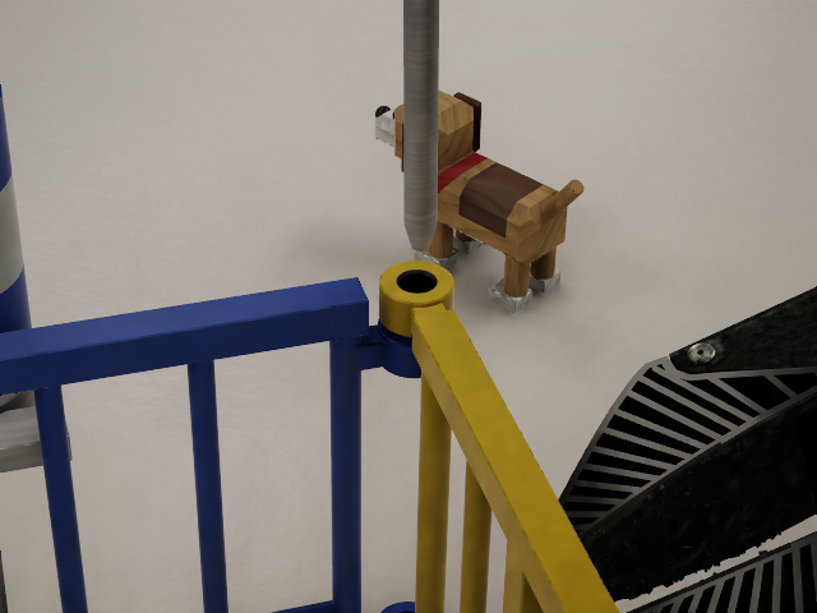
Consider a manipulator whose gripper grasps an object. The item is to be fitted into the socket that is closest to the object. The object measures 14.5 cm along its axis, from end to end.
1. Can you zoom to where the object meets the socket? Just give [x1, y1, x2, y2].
[290, 30, 580, 320]
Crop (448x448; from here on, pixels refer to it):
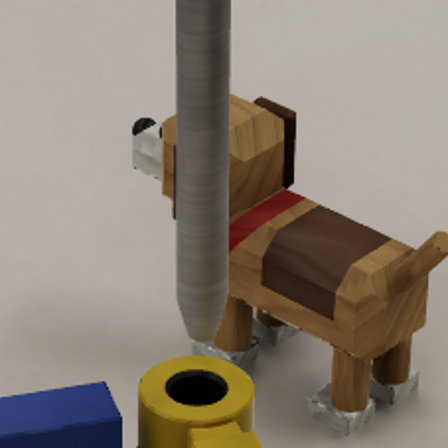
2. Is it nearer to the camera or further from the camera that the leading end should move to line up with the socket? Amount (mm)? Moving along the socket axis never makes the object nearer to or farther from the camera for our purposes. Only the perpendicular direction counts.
further, 1.6 mm
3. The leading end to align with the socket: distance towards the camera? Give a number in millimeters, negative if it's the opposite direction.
-1.6
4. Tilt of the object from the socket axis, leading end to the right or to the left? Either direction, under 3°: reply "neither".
neither
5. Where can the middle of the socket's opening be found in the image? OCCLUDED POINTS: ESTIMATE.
(196, 387)
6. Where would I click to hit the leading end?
(201, 333)
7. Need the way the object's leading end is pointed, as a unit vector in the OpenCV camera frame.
[0.00, 0.81, 0.58]
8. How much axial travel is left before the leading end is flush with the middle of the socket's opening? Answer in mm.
9.0 mm
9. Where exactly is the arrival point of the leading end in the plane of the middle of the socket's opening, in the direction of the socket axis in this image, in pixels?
(200, 395)
